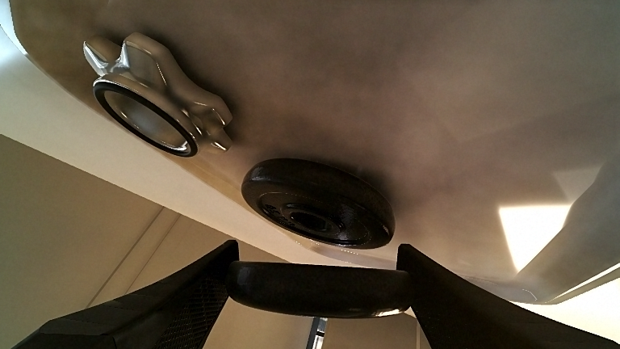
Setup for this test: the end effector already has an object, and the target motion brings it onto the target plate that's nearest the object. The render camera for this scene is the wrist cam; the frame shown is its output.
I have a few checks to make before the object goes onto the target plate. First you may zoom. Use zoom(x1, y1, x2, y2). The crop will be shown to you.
zoom(200, 19, 530, 349)
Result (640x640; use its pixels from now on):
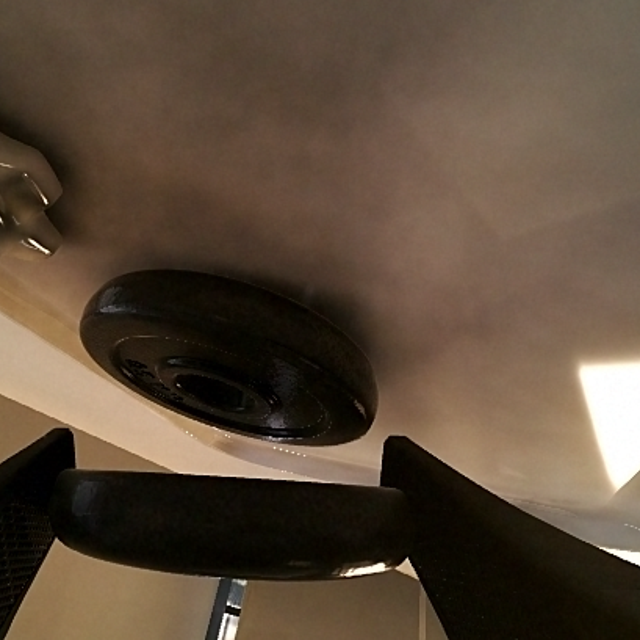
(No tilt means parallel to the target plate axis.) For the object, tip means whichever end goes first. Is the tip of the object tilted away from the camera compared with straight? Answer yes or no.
no
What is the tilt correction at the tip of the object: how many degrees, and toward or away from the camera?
5° away from the camera
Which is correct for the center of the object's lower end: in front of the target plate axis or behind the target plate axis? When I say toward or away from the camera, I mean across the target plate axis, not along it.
Behind
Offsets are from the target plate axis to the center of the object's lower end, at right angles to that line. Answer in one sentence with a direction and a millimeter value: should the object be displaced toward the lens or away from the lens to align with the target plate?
It should be displaced 3 mm toward the lens.
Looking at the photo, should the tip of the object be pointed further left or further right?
It should be pointed further right.
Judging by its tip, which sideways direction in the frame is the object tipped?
Left
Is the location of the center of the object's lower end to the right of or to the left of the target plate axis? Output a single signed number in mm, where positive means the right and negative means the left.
12
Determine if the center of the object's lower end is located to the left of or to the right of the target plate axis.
Right
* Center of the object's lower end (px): (227, 478)
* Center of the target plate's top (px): (211, 396)
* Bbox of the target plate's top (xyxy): [78, 318, 361, 449]
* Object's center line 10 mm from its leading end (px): (226, 518)
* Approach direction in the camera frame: [0.31, -0.81, 0.49]
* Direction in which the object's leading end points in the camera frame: [0.05, -0.90, 0.43]
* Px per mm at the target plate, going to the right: 3.2
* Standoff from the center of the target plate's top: 21 mm
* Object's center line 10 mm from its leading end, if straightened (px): (217, 516)
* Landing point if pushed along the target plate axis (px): (246, 410)
